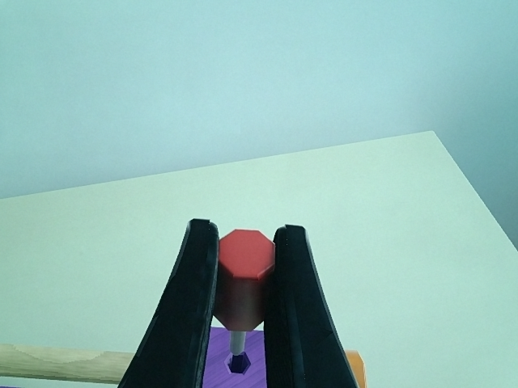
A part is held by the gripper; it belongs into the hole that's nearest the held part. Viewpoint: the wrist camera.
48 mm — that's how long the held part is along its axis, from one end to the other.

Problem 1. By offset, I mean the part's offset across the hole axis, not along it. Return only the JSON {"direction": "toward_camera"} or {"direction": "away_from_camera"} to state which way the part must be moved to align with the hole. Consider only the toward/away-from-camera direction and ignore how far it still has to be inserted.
{"direction": "away_from_camera"}
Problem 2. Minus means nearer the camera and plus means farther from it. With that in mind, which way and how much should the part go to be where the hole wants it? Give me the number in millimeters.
+1.8 mm
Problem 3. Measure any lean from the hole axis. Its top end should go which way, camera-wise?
Toward the camera.
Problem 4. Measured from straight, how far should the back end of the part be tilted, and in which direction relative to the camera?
4°, toward the camera
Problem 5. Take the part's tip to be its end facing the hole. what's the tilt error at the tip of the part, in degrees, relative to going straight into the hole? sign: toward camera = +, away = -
+4°
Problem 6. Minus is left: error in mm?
-0.9 mm
